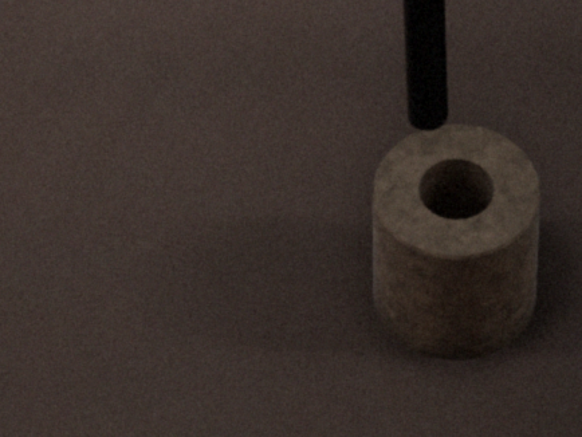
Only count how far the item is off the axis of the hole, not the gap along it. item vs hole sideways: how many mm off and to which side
4.3 mm, left
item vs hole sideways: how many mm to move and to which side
4.3 mm, right
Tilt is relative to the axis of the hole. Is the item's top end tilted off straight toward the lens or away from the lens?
Away from the lens, 2 degrees.
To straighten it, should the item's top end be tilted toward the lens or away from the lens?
Toward the lens, 2 degrees.
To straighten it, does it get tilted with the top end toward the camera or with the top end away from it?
Top toward
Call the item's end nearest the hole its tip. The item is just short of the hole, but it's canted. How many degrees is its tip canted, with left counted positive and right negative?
-2°
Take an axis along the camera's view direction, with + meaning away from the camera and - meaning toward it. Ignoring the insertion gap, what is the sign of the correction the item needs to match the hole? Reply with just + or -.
-
